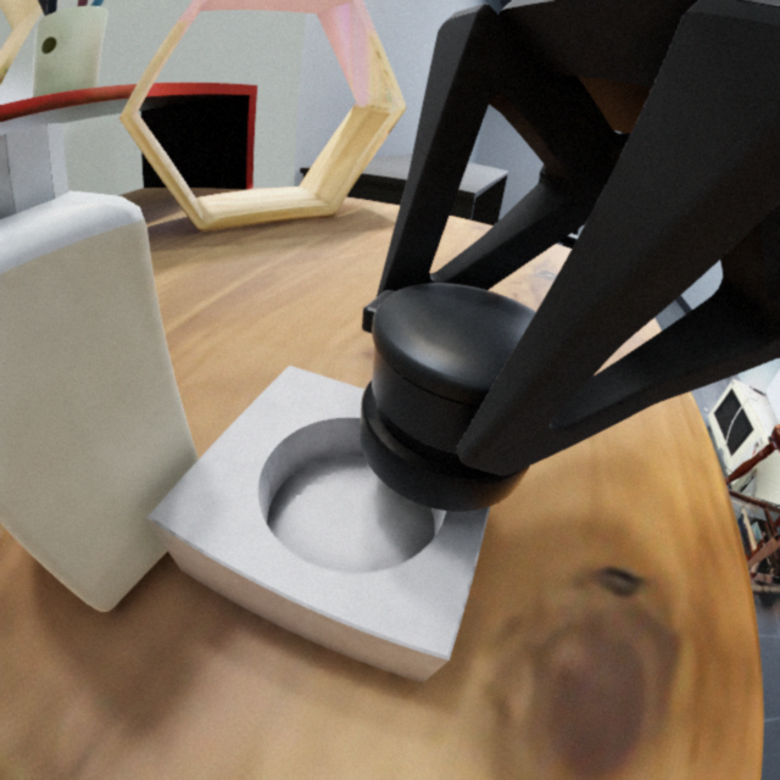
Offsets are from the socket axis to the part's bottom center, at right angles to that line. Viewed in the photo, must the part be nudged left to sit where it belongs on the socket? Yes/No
Yes

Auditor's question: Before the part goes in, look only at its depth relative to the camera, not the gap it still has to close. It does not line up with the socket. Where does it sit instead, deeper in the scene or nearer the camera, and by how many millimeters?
Deeper in the scene, 16 mm

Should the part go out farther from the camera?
No
